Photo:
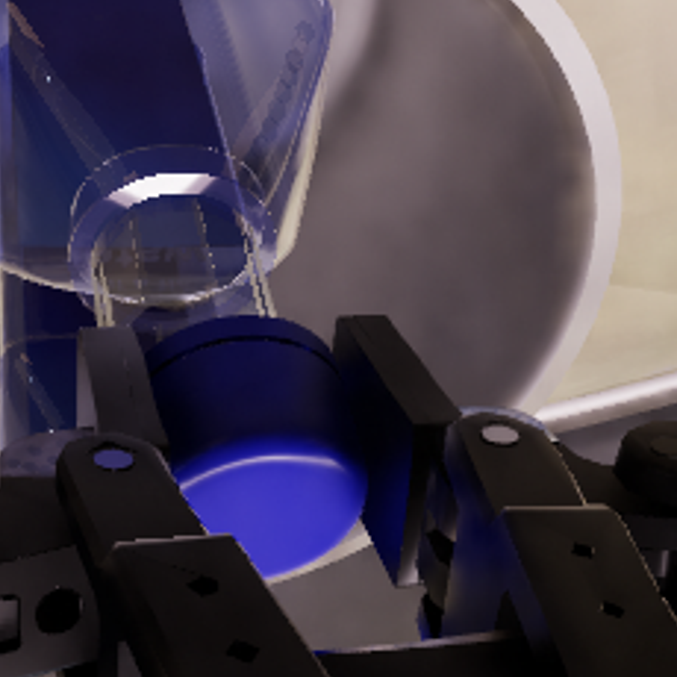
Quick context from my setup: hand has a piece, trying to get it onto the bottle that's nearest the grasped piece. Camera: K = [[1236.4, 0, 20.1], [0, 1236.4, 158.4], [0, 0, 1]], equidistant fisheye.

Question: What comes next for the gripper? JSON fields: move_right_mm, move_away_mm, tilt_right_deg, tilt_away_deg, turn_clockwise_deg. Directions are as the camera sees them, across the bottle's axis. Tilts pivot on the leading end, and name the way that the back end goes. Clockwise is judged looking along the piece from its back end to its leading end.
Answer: {"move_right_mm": -4.1, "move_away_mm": -7.1, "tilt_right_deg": 0, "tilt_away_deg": 1, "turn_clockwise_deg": 0}
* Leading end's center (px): [230, 398]
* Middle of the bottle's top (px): [192, 355]
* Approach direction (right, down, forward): [-0.03, -0.58, 0.81]
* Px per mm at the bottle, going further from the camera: 5.0
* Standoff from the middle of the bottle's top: 3.0 mm
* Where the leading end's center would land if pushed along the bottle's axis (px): [227, 383]
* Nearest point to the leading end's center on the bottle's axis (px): [194, 370]
